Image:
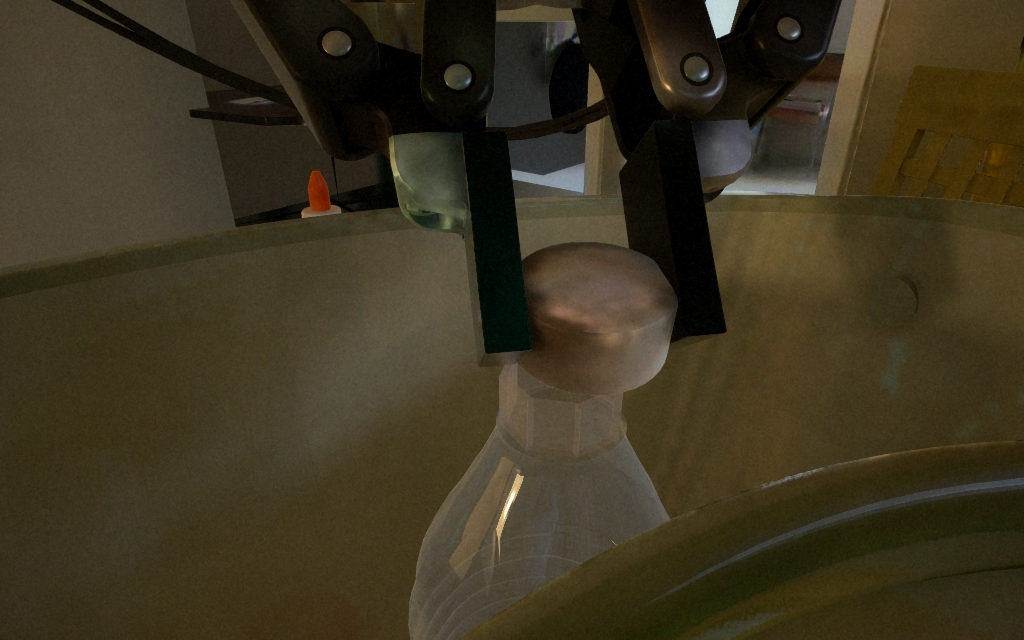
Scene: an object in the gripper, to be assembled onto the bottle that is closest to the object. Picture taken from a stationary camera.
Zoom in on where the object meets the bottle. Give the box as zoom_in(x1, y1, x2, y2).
zoom_in(410, 140, 710, 440)
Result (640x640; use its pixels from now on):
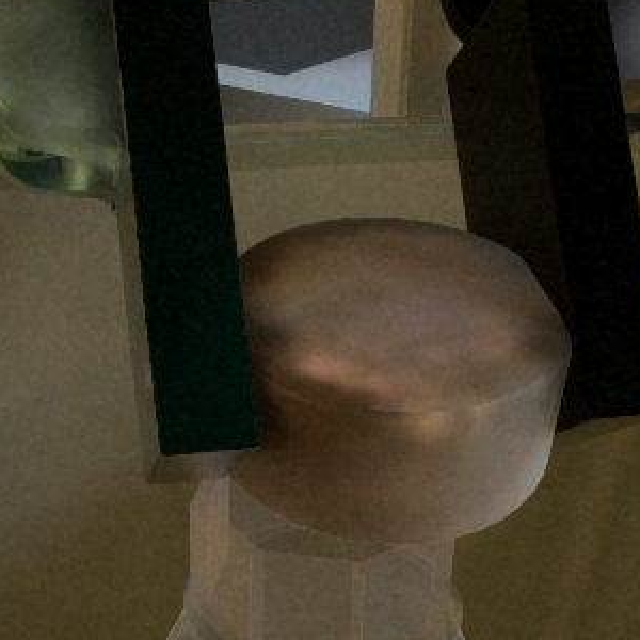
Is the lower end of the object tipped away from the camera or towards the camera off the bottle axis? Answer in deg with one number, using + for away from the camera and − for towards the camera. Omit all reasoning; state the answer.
10.1
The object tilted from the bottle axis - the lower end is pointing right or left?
left
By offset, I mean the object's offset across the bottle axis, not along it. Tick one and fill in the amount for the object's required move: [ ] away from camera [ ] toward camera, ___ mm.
Toward camera, 3.7 mm
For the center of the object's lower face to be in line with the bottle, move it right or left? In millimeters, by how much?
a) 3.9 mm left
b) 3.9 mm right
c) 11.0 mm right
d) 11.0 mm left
a
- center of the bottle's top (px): (326, 493)
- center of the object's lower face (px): (376, 436)
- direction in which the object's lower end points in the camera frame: [0.00, 0.80, 0.60]
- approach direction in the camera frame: [0.00, 0.89, 0.45]
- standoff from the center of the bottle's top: 3.6 mm
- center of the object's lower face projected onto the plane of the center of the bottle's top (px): (373, 473)
